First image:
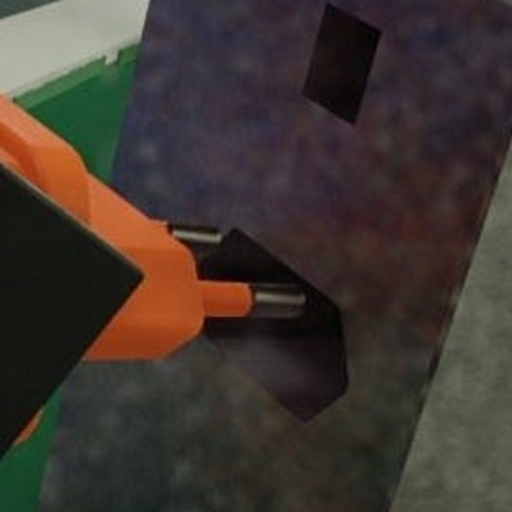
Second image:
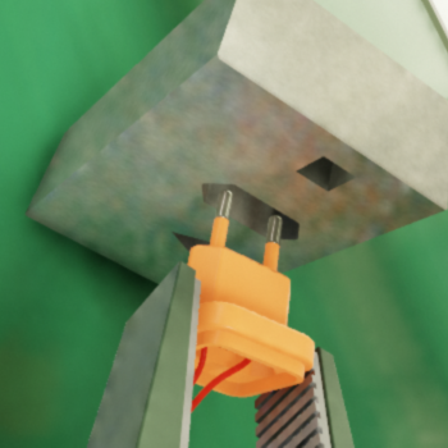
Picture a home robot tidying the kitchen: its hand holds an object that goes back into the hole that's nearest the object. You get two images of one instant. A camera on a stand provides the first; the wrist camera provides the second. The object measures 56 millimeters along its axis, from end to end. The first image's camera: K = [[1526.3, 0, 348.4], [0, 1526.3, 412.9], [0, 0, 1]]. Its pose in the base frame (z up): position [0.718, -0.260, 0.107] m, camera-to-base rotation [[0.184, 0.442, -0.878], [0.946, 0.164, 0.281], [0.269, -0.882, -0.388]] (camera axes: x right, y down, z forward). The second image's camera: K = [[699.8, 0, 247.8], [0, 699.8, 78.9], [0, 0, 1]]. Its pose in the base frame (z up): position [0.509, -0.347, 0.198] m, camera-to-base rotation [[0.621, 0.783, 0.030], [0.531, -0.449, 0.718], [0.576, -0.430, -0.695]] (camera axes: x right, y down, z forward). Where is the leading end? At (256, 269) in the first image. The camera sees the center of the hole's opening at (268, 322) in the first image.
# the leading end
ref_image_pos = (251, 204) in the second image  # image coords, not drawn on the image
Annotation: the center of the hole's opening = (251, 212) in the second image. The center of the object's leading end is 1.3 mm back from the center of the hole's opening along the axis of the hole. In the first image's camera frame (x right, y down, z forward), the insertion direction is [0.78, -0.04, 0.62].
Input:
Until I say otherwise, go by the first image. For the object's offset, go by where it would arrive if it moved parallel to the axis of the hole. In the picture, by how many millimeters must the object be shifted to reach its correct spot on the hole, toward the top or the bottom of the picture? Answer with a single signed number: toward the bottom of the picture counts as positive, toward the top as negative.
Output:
+7 mm
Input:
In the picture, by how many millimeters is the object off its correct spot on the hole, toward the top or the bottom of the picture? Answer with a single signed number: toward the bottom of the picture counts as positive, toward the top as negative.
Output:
-7 mm
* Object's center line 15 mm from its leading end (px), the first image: (157, 265)
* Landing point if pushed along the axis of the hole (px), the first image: (264, 269)
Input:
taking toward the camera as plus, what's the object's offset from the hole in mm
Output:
-1 mm
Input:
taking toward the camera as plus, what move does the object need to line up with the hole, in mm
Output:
+1 mm
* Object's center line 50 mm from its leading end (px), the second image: (224, 389)
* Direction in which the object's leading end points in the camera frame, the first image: [0.72, -0.03, 0.69]
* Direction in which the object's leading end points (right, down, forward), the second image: [0.13, -0.75, 0.64]
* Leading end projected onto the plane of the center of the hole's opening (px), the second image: (252, 200)
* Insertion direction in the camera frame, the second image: [0.22, -0.74, 0.64]
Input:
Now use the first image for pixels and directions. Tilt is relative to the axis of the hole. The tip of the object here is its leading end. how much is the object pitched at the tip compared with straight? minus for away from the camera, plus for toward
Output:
-5°
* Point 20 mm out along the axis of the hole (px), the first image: (127, 322)
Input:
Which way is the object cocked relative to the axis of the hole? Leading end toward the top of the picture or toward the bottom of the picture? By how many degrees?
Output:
Down, 1°
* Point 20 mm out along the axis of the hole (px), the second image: (234, 275)
